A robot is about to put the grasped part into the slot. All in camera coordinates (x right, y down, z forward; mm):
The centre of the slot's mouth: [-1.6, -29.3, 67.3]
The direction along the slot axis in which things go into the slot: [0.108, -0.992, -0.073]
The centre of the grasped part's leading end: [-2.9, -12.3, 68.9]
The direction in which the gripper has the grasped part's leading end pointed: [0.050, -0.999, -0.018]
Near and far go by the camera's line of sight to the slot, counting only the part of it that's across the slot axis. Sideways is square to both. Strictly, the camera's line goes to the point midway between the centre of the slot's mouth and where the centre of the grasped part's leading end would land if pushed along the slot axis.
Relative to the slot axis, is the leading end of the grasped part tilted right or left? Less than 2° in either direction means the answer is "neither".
Left

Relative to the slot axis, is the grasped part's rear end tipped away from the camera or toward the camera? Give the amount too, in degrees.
Toward, 3°

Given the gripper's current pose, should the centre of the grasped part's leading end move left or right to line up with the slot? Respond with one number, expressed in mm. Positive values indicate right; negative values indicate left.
-1
